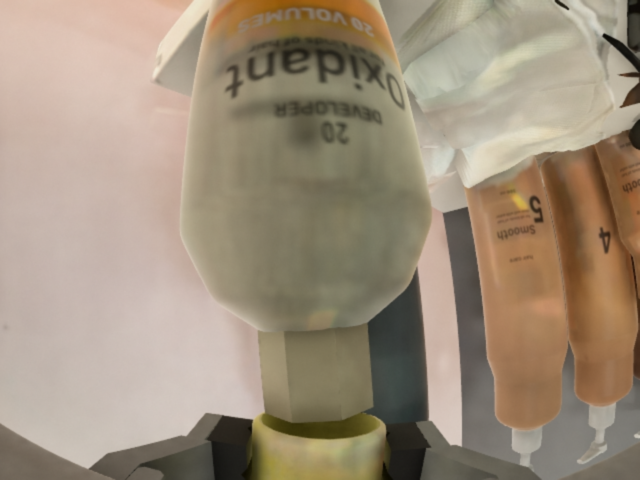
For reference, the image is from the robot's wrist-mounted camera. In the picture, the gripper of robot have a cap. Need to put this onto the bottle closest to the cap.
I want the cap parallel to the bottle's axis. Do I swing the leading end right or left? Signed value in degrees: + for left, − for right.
7

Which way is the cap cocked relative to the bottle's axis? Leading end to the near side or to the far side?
far side

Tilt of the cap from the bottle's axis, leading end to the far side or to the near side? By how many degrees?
far side, 4°

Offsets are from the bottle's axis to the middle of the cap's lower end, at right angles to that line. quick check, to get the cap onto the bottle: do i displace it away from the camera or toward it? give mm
away from the camera, 1.6 mm

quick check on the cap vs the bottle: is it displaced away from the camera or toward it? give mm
toward the camera, 1.6 mm

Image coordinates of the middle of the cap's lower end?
(319,420)

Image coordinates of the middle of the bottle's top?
(319,405)

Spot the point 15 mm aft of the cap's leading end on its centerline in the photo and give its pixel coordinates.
(316,471)

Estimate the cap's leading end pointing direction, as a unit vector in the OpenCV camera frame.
[0.05, -0.96, 0.28]

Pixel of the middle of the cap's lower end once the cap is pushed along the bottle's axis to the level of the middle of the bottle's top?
(318,407)

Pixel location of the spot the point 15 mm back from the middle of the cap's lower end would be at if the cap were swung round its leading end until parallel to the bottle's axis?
(324,470)
